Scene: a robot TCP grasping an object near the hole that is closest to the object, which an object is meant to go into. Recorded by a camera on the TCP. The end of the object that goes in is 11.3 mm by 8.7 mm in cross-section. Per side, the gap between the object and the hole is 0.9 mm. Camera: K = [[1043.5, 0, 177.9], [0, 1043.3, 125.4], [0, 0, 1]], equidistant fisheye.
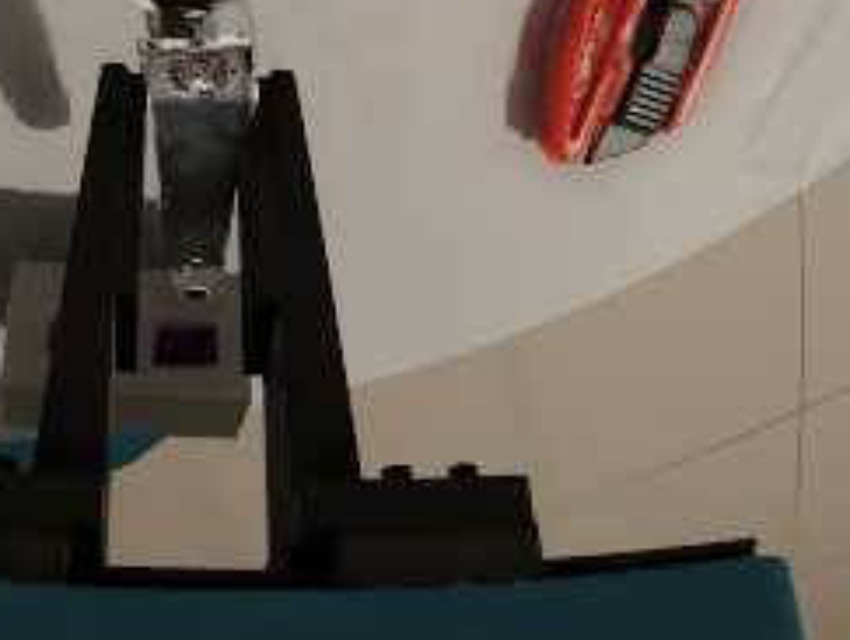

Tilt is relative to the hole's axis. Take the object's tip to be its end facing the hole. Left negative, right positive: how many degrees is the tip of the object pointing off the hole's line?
6°
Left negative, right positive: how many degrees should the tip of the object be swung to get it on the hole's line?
-6°
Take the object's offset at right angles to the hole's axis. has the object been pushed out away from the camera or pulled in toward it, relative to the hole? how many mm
pushed out away from the camera, 3 mm
